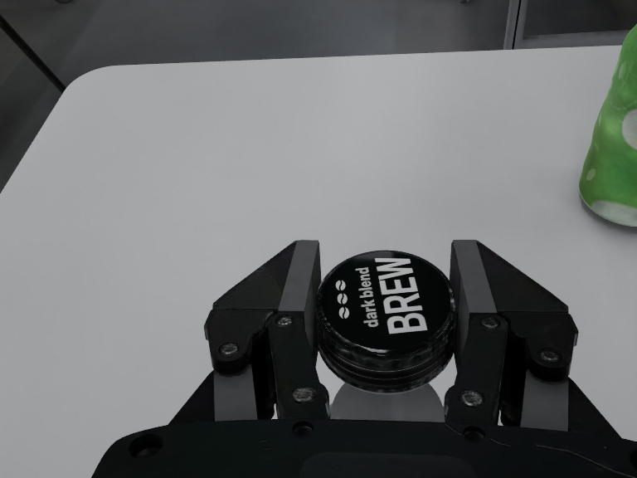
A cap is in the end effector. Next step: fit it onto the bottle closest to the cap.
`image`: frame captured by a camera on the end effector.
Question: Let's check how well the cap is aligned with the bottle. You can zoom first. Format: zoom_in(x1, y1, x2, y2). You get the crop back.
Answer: zoom_in(260, 198, 540, 478)
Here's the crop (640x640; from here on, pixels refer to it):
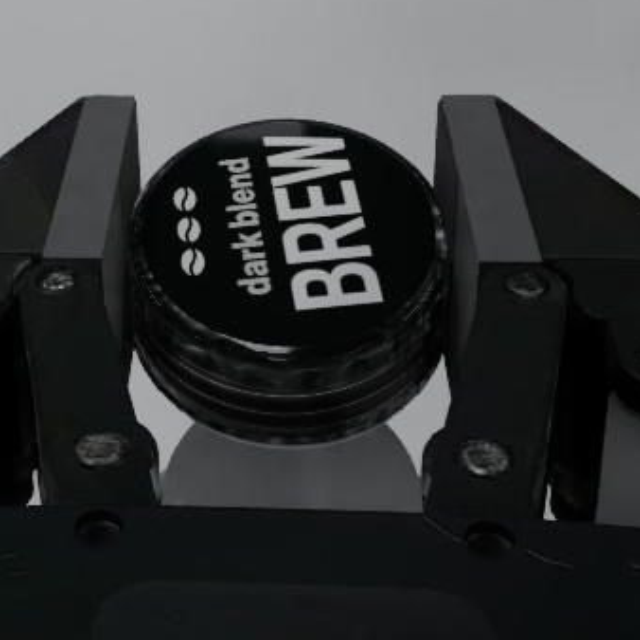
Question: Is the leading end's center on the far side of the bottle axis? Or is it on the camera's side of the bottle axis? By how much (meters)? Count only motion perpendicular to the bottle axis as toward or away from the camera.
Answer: Far side, 0.0121 m
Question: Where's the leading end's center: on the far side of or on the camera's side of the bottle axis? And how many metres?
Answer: Far side, 0.0121 m
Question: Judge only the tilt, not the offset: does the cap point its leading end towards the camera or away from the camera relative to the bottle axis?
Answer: Towards
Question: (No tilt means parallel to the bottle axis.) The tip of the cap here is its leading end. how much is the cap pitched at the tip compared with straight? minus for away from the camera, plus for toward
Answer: +4°
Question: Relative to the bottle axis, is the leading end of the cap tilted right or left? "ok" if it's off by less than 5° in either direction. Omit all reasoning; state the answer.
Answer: ok
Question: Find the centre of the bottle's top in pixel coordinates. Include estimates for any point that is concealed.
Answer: (290, 497)
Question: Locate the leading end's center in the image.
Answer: (286, 320)
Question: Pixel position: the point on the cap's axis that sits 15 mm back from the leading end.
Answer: (286, 241)
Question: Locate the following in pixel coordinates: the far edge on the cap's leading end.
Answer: (282, 205)
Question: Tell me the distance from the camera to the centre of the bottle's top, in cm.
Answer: 19.2 cm
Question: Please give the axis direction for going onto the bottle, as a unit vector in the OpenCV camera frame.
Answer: [0.10, 0.67, 0.73]
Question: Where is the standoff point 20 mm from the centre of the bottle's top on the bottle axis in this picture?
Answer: (287, 419)
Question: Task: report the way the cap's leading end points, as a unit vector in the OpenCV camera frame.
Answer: [0.08, 0.72, 0.69]
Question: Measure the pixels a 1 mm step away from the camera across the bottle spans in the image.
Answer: 7.2
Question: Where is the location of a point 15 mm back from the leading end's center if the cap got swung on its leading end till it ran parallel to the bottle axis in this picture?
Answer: (284, 248)
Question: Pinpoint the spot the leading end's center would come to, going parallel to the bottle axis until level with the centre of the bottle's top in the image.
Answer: (290, 414)
